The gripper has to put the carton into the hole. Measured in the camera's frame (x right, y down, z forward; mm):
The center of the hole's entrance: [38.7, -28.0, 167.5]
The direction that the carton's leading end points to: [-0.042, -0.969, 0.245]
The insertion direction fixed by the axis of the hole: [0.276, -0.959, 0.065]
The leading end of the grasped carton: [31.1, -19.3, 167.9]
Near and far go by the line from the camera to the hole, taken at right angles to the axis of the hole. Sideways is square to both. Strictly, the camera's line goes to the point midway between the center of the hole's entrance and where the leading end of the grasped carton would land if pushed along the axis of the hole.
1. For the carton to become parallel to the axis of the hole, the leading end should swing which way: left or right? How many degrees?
right, 19°
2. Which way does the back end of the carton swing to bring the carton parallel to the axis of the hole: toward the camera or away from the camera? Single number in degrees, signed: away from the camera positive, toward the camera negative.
8
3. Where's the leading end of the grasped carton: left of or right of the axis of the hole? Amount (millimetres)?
left, 5 mm
